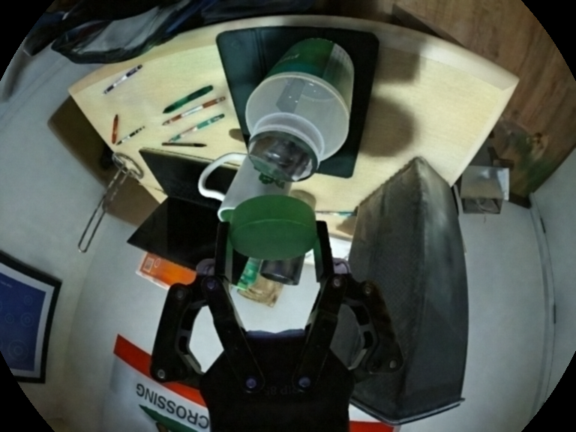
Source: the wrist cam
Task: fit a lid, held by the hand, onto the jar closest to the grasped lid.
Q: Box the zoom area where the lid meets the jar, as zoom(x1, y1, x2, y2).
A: zoom(150, 80, 360, 290)
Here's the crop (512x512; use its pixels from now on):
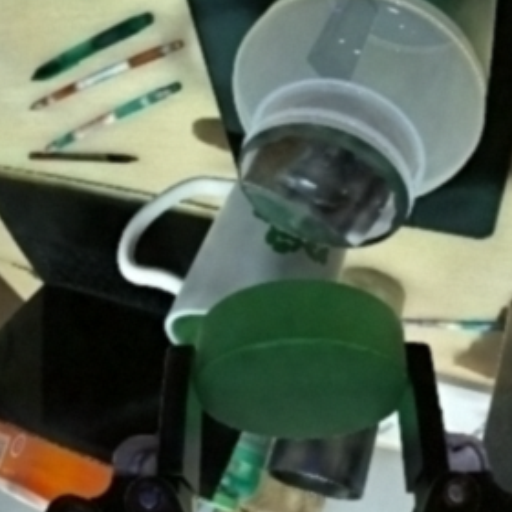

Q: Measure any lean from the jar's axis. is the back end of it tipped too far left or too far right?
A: right

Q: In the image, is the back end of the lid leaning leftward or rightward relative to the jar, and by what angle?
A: Rightward, 15.2°

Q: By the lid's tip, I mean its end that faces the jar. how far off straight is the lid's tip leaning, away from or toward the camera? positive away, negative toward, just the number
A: +10.2°

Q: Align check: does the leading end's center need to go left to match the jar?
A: Yes

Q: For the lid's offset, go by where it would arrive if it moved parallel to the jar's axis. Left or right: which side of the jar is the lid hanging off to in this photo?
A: right

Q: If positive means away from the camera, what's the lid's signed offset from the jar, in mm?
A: +31 mm

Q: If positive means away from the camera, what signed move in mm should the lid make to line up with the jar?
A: -31 mm

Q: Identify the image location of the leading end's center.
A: [301, 343]

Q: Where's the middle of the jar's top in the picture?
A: [319, 194]

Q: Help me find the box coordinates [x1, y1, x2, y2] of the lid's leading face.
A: [198, 277, 403, 391]

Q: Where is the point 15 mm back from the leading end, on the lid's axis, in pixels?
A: [301, 389]

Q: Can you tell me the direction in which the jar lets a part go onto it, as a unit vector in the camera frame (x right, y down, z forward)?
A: [0.25, -0.86, 0.45]

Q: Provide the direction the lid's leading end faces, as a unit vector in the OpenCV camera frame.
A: [-0.04, -0.83, 0.55]

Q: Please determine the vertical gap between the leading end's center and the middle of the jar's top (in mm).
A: 30 mm

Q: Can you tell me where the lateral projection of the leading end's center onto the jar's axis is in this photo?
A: [286, 283]

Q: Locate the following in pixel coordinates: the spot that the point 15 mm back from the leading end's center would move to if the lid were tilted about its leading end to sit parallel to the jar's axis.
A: [286, 389]

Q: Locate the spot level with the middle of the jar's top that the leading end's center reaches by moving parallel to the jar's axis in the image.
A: [327, 262]

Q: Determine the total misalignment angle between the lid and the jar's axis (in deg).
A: 18.3 deg
